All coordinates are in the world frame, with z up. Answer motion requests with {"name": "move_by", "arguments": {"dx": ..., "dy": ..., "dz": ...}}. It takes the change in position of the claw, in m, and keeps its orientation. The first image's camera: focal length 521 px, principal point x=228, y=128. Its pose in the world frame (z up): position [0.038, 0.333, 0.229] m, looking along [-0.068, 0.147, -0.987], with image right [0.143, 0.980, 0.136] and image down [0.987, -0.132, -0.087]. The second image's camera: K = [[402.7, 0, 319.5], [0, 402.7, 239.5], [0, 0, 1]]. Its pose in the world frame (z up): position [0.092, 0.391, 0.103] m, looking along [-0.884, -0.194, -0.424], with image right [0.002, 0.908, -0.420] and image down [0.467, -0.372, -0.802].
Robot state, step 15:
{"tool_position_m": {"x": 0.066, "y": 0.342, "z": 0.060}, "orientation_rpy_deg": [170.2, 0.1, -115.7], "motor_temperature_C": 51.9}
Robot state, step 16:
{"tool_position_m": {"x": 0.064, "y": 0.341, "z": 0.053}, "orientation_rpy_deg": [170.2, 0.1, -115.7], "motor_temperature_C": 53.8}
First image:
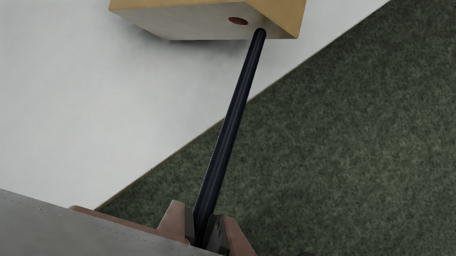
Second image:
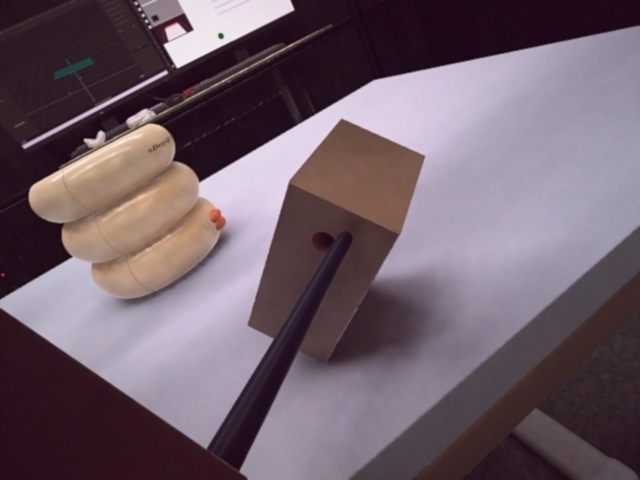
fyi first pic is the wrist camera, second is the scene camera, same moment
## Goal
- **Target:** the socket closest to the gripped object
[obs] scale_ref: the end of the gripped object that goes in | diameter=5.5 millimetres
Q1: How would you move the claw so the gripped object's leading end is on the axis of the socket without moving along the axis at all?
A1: {"name": "move_by", "arguments": {"dx": -0.003, "dy": -0.008, "dz": -0.001}}
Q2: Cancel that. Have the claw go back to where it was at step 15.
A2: {"name": "move_by", "arguments": {"dx": 0.002, "dy": 0.001, "dz": 0.007}}
